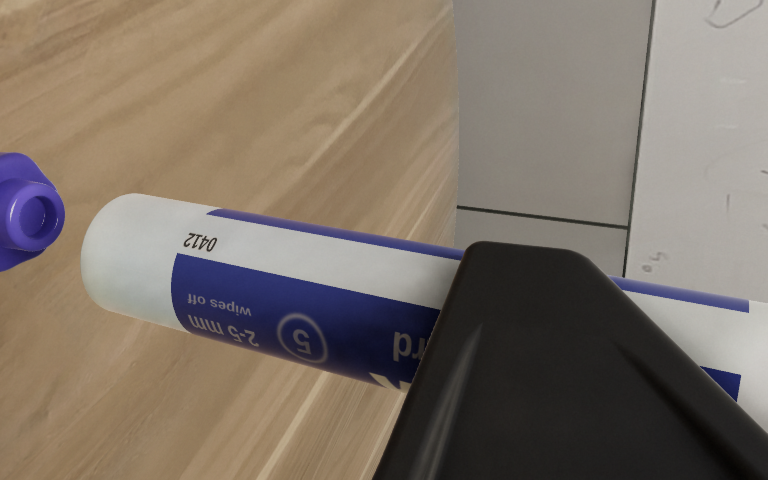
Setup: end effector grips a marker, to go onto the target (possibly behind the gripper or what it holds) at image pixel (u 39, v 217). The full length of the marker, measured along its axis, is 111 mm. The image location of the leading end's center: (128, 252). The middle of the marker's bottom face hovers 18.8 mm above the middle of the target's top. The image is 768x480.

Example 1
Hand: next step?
Tilt the marker's back end 2° to the far side, pivoting on its leading end. Move the marker 3 mm toward the top of the picture. Then push it straight on.
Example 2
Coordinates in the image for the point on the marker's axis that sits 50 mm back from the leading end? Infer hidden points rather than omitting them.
(447, 324)
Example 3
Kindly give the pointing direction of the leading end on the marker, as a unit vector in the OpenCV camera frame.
[-0.89, -0.16, 0.42]
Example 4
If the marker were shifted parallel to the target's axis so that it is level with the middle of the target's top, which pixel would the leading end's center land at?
(35, 235)
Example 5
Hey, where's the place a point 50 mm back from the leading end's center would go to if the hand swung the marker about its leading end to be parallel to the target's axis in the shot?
(454, 312)
